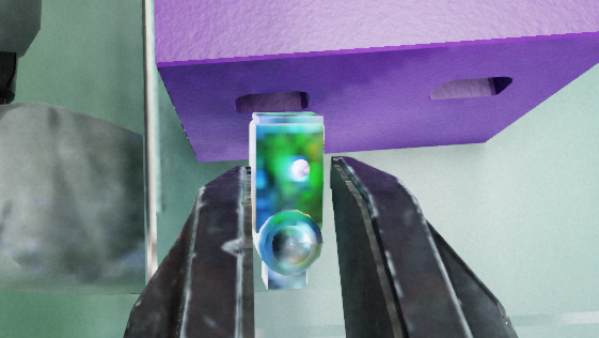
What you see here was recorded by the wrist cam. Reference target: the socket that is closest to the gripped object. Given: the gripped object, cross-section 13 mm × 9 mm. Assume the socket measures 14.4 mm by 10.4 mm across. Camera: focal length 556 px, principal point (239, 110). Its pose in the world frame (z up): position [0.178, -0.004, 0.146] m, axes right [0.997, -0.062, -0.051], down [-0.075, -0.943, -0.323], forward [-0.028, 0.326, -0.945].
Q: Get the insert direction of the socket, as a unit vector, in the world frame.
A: [0.00, 1.00, 0.00]
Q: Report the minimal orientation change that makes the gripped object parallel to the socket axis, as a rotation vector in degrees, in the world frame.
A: [-24, 0, 5]
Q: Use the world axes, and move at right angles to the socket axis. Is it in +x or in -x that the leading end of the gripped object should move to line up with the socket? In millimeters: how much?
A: -x, 2.4 mm
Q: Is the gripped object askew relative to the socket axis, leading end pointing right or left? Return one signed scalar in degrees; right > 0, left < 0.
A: 5
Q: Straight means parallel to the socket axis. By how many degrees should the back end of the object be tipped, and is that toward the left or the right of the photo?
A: 5°, toward the right.
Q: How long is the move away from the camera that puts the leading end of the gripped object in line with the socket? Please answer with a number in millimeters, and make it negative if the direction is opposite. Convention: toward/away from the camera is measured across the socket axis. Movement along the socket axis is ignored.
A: 4.1
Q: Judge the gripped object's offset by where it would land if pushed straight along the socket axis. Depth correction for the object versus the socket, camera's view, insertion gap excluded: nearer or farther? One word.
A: farther
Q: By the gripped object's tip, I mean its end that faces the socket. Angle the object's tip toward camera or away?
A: away
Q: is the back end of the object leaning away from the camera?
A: yes
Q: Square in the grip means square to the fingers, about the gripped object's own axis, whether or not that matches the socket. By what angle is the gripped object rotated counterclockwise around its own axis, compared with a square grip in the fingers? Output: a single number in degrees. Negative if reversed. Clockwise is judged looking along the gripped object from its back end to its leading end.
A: -8
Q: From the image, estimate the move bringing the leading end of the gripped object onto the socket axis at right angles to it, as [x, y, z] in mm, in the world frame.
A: [-2.4, 0.0, -4.2]
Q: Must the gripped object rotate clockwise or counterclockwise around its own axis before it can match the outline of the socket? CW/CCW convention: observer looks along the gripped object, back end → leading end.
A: Counterclockwise
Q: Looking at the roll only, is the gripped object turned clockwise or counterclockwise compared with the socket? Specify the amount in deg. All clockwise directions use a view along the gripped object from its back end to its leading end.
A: Clockwise, 8 deg
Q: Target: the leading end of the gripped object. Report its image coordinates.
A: (287, 114)
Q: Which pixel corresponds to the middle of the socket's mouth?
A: (272, 102)
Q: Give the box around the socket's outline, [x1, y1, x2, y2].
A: [234, 91, 309, 112]
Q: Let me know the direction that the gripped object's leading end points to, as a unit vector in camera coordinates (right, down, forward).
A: [0.00, -1.00, -0.10]
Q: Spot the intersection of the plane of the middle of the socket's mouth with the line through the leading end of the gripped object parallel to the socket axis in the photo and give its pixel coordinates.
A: (285, 93)
